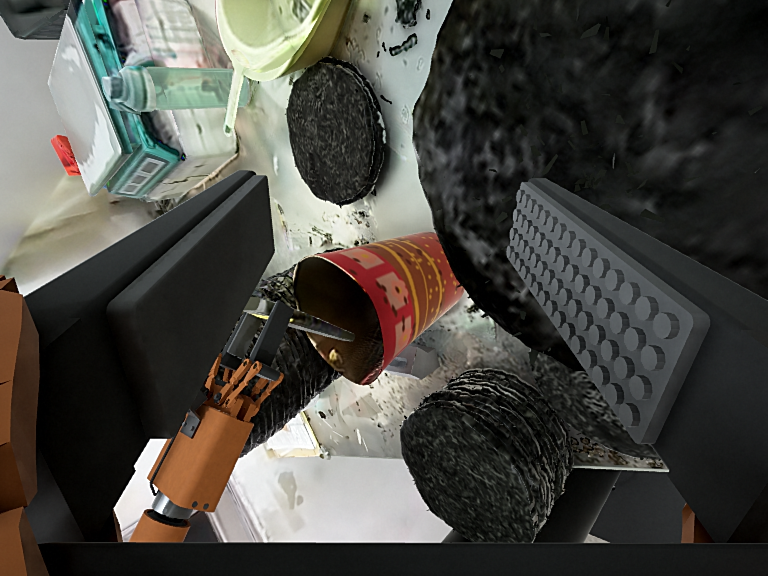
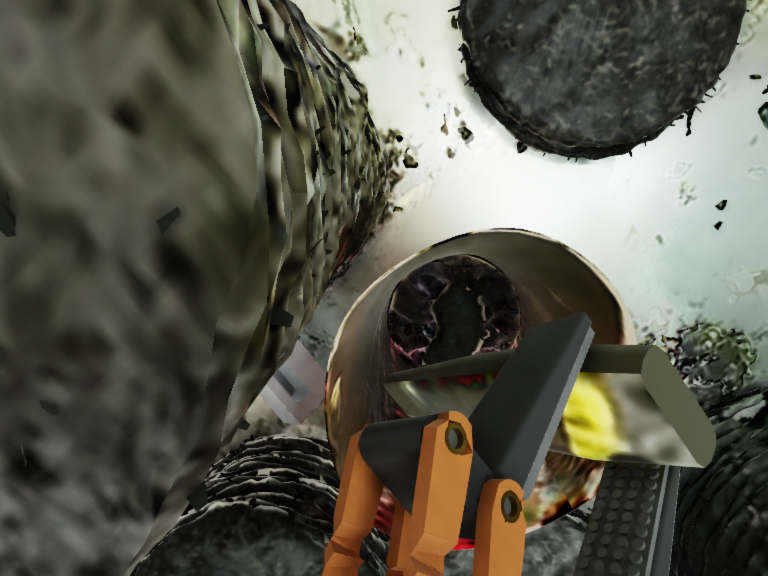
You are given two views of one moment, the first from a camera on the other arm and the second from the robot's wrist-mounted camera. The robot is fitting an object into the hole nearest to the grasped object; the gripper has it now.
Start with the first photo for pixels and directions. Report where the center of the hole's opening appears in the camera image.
(397, 361)

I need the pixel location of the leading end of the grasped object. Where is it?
(347, 337)

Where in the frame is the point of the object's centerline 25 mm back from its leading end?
(333, 332)

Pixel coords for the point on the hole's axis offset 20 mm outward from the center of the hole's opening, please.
(389, 358)

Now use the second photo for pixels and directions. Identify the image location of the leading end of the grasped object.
(401, 394)

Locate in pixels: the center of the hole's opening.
(290, 381)

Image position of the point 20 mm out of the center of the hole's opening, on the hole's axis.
(301, 380)

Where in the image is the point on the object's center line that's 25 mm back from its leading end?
(427, 396)

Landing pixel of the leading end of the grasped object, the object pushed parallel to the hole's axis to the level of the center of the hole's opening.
(298, 394)

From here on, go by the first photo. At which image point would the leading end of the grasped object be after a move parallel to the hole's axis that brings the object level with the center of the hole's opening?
(403, 364)

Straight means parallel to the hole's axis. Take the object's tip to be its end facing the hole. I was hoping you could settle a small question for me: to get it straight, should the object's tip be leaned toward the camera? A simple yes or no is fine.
No

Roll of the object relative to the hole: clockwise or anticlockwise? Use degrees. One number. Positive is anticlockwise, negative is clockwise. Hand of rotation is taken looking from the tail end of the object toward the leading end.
0

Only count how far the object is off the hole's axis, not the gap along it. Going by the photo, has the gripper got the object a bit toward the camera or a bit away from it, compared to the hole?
A bit toward the camera, 12.6 mm.

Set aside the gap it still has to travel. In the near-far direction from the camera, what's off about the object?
It's too near the camera.

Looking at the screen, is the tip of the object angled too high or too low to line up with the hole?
Too high

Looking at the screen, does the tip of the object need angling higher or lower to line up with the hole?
Lower

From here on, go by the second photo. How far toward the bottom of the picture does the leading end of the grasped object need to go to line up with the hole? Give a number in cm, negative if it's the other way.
-1.06
